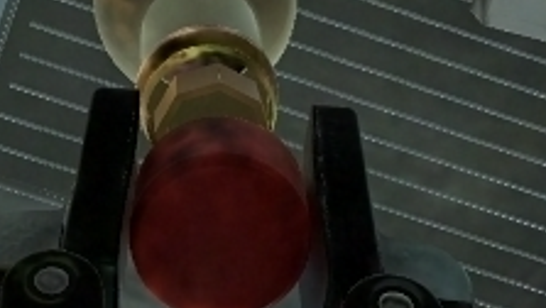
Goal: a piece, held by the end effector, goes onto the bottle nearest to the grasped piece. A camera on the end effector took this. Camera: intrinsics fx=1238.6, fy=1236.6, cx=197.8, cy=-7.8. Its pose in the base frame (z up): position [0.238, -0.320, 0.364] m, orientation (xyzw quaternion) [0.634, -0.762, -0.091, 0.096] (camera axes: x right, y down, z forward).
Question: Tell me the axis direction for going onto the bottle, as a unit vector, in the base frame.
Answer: [0.00, 0.00, -1.00]
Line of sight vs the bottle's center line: 22 deg
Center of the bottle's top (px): [213, 137]
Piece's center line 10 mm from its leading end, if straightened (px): [223, 227]
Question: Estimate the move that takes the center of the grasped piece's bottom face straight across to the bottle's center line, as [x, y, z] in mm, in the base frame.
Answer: [-3.4, 0.2, 0.0]
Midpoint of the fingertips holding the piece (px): [219, 144]
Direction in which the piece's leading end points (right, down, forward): [-0.01, -0.27, 0.96]
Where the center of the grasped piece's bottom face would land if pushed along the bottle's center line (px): [210, 118]
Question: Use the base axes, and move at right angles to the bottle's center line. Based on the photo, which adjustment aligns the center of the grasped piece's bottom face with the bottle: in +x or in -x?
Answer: -x
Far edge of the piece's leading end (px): [228, 274]
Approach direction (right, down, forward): [-0.03, -0.26, 0.97]
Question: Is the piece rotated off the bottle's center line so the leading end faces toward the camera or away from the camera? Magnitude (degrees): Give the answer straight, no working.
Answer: 1 deg toward
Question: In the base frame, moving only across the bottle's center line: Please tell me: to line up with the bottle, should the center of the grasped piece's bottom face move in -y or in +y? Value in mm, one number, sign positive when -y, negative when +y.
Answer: -0.2
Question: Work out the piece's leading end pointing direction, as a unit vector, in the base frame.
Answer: [0.01, -0.02, -1.00]
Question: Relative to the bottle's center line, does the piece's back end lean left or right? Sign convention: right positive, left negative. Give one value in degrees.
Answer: -1
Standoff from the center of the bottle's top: 31.0 mm
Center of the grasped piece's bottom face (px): [219, 196]
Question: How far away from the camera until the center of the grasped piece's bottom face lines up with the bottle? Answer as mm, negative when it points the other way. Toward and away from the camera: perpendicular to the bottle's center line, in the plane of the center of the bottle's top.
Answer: 3.4
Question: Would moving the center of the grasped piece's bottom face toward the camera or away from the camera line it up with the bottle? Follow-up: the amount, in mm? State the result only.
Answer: 3.4 mm away
